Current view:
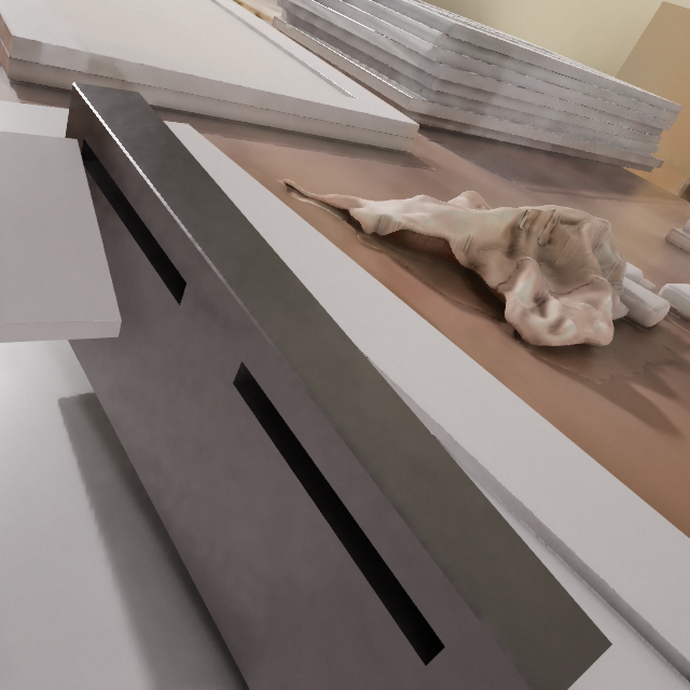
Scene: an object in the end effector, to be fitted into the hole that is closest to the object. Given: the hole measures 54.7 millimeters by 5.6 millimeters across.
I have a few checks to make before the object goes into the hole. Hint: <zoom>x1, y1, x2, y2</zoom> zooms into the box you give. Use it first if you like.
<zoom>0, 20, 410, 430</zoom>
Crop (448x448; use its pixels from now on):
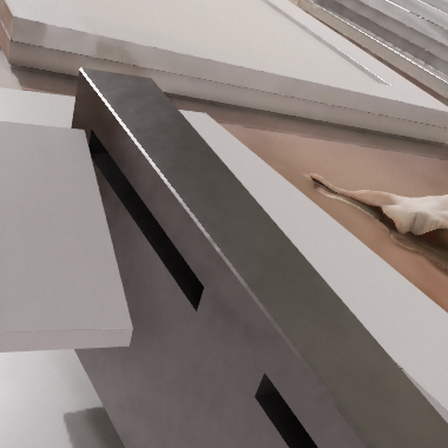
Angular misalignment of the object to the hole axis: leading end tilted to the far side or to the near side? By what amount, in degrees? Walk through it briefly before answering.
Leading end at (104, 227)
10 mm back along its center line: (45, 225)
If it were straight, that would be at (48, 227)
The difference has a component of 3.7 px to the far side
At about 1.87 px/mm, that's 3.7 / 1.87 = 2.0 mm
Its rear end leans asin(2.0 / 10) = 12° that way, so its leading end points to the near side
Answer: Near side, 12°
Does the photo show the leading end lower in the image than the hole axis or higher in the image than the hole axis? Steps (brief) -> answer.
Leading end at (104, 227), hole at (139, 212)
Gap along the axis ≈ 7.6 mm
Pushed straight in, it lands at (144, 227)
Its miss has a component of 15.3 px toward the bottom of the picture
Scale that way ≈ 5.24 px/mm
Offset = 15.3 / 5.24 = 2.9 mm
Answer: Lower
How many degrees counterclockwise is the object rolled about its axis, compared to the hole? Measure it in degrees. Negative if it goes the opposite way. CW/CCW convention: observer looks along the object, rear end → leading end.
-8
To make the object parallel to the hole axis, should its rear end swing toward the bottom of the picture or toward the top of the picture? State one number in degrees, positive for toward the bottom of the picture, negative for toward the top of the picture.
2
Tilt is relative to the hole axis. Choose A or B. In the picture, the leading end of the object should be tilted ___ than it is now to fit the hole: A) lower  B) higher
B
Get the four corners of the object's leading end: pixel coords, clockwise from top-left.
(84, 129), (133, 327), (129, 346), (82, 149)
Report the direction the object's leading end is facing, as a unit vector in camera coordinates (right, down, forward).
[0.85, -0.06, 0.52]
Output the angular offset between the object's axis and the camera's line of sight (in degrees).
80°
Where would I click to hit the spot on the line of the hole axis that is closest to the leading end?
(100, 211)
